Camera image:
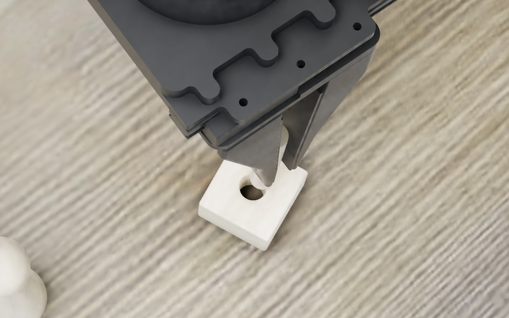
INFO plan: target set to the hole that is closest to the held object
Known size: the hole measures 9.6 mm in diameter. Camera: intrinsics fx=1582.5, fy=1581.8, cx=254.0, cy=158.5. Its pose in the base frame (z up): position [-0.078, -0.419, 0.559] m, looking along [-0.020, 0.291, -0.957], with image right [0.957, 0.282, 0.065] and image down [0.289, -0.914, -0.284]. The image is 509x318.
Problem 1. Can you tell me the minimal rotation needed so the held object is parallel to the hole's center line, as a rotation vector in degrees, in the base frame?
[1, 0, 0]
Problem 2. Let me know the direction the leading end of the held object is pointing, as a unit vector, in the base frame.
[0.00, -0.01, -1.00]
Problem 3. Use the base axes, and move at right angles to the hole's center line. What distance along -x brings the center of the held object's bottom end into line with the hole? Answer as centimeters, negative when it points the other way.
0.2
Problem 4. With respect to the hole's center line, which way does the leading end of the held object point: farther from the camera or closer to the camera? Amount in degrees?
Hard to tell from this view: probably between 7 deg closer and 28 deg farther. A closer look or another angle would help.
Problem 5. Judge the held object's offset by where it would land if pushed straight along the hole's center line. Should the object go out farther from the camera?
No
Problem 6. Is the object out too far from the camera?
Yes
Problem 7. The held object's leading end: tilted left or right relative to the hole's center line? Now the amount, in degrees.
Can't tell exactly from this view: probably between 8 deg left and 27 deg right. A closer look or another angle would help.
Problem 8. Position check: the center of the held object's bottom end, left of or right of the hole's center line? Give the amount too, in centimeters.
right, 0.2 cm
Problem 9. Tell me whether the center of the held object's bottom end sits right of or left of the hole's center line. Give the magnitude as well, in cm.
right, 0.2 cm
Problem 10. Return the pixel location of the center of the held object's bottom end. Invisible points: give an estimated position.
(262, 178)
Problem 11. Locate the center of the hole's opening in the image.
(253, 186)
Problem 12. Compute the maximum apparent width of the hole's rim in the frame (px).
27 px
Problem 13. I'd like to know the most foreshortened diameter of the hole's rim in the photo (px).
26 px
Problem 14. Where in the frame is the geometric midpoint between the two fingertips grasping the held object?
(270, 164)
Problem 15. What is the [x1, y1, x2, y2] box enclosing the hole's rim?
[239, 173, 266, 200]
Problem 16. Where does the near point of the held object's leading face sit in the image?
(259, 189)
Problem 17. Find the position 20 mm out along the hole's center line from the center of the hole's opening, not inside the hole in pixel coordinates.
(256, 171)
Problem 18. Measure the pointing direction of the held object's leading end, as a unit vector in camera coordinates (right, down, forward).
[-0.07, 0.30, 0.95]
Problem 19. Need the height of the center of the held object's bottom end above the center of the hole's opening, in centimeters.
0.9 cm
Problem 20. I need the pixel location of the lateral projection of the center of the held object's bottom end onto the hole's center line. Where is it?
(254, 180)
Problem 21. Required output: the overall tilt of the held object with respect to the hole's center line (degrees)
1 deg
